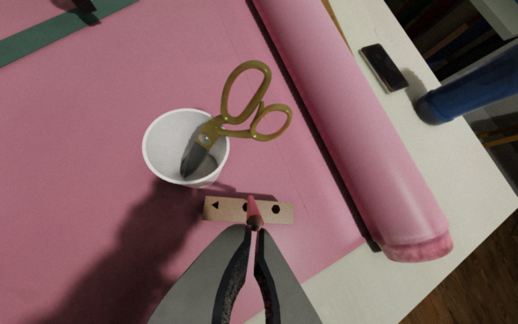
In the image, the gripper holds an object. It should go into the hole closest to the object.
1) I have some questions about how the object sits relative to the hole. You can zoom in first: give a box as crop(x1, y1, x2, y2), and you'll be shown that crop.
crop(200, 130, 300, 230)
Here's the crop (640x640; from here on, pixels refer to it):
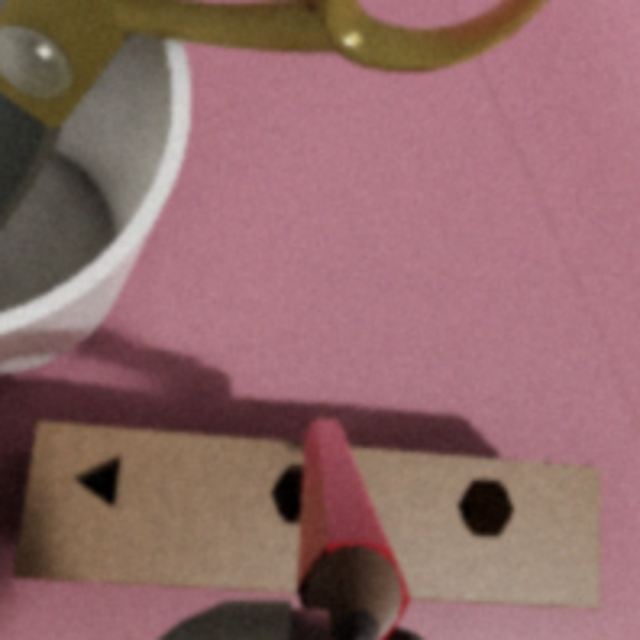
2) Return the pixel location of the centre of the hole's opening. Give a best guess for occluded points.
(301, 494)
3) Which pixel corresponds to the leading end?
(324, 437)
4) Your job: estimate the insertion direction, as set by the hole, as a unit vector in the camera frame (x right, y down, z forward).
[-0.23, 0.27, 0.93]
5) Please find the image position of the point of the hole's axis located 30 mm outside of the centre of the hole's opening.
(328, 492)
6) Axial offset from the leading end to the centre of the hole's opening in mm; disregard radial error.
Can't tell exactly when looking along the axis: about 0 to 9 mm. A look from the side would help.
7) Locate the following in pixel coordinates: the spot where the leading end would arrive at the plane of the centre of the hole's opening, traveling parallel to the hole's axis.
(322, 438)
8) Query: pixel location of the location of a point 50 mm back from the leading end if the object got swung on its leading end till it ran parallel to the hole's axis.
(379, 417)
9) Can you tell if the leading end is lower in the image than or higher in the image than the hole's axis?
higher
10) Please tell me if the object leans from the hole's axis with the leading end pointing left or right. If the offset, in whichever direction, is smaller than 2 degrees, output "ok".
right
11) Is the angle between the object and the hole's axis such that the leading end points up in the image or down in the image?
up
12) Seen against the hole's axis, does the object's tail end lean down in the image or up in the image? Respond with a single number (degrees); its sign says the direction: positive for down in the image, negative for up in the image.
8
